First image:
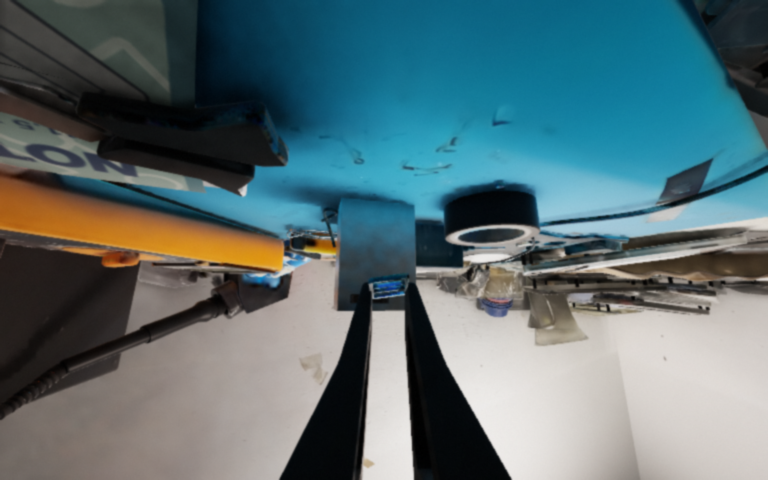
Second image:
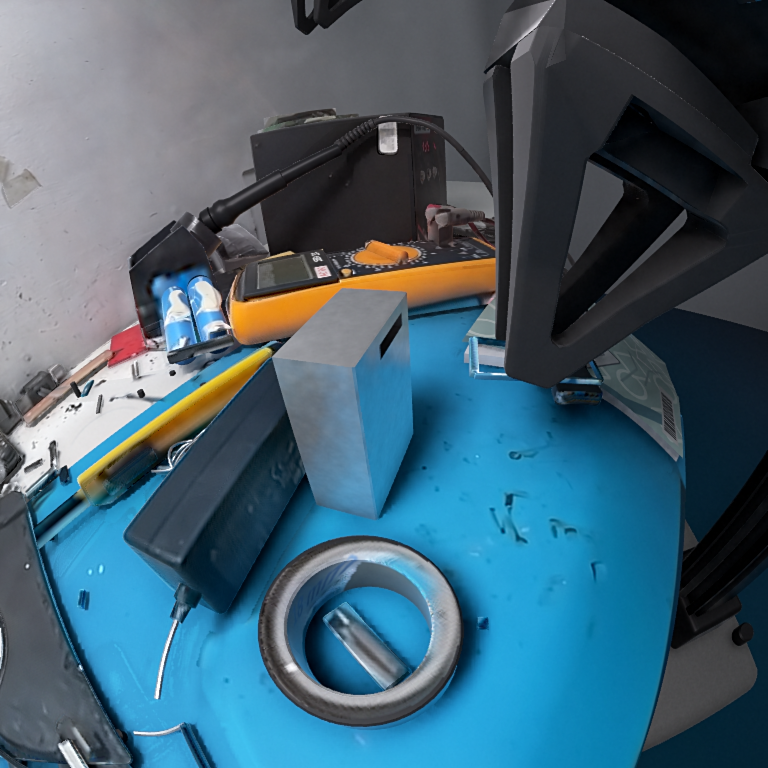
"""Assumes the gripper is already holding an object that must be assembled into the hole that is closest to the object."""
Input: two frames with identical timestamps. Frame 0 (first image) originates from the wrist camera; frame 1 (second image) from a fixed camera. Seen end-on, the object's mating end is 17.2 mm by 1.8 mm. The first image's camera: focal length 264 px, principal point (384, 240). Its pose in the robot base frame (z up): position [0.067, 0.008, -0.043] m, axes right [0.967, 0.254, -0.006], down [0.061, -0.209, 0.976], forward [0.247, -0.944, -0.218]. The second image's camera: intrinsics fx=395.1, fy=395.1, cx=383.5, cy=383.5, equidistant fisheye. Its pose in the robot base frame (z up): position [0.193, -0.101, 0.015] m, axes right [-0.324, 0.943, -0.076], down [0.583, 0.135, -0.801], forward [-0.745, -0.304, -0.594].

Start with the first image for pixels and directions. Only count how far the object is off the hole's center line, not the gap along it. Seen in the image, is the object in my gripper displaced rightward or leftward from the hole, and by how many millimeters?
Rightward, 4 mm
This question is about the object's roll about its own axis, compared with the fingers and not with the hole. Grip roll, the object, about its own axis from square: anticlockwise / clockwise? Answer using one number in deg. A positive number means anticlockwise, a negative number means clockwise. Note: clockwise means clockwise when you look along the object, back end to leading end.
7.9
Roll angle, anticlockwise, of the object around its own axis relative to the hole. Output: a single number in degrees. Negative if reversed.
6.9
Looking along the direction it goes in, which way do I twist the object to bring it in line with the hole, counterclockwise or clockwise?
Twist it 6.9° clockwise.
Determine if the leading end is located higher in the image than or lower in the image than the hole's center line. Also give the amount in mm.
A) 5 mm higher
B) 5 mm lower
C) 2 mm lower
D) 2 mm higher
D
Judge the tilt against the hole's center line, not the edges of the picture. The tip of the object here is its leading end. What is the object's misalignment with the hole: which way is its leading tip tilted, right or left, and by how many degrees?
Right, 10.3 degrees
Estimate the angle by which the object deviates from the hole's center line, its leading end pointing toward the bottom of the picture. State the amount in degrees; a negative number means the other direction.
7.8
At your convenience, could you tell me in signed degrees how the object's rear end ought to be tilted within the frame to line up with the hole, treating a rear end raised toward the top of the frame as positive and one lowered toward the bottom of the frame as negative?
-7.8°
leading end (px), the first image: (388, 295)
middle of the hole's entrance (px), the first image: (369, 298)
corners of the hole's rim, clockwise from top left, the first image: (351, 294), (387, 294), (387, 303), (351, 303)
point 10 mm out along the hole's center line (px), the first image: (373, 298)
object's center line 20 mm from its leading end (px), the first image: (393, 287)
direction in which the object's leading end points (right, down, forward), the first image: [-0.07, 0.35, 0.94]
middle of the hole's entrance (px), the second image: (391, 334)
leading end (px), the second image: (469, 355)
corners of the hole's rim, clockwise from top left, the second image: (401, 313), (401, 325), (381, 359), (379, 345)
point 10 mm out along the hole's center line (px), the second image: (424, 338)
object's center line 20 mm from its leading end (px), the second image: (537, 365)
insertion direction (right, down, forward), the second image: [-0.94, -0.14, 0.30]
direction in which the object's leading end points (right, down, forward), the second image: [-0.99, -0.13, 0.08]
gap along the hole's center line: 24 mm
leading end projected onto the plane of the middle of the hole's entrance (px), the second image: (388, 346)
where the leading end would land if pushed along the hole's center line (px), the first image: (376, 295)
